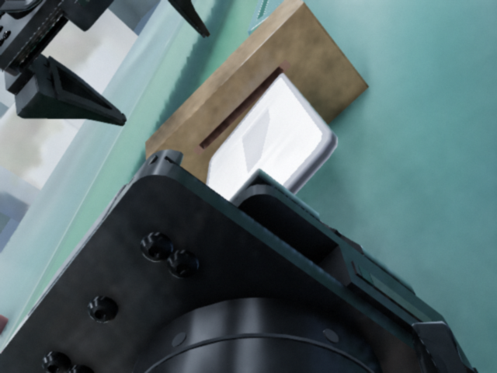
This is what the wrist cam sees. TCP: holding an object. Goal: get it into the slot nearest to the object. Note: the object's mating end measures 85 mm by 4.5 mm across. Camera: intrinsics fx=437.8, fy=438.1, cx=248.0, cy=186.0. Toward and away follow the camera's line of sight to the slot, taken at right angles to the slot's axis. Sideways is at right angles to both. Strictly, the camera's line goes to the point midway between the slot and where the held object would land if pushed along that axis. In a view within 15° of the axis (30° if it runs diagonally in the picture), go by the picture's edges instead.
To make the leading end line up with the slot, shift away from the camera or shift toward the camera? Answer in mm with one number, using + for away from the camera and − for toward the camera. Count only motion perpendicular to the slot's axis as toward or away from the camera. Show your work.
Leading end at [247, 118], slot at [240, 109]
Gap along the axis ≈ 17.0 mm
Pushed straight in, it lands at [242, 110]
Its miss has a component of 2.4 px away from the camera
Scale that way ≈ 1.21 px/mm
Offset = 2.4 / 1.21 = 2.0 mm
Answer: -2.0
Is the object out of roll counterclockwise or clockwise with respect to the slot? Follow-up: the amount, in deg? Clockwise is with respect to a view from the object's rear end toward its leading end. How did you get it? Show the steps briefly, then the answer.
Across its leading end, its midline runs from [215, 156] to [280, 77]
Matched to the slot, that would run from [210, 152] to [285, 82]
So it's rolled about 7° counterclockwise
Answer: Counterclockwise, 7°
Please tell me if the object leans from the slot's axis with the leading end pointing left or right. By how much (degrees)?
Right, 5°
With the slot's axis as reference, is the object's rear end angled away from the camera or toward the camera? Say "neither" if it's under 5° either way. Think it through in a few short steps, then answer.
If it were straight, the object would be seen about 24° from end-on
It's seen about 13° from end-on
Its rear end leans 24 - 13 = 11° toward the camera, so its leading end points away from the camera
Answer: Toward
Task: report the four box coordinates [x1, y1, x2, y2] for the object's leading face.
[213, 75, 282, 158]
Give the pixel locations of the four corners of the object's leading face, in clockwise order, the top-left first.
[278, 75], [282, 79], [217, 158], [213, 155]
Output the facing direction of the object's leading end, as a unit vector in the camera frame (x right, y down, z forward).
[-0.03, -0.37, 0.93]
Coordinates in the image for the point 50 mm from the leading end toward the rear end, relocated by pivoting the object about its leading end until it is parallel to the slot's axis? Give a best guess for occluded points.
[263, 145]
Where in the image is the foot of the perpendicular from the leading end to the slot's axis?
[245, 116]
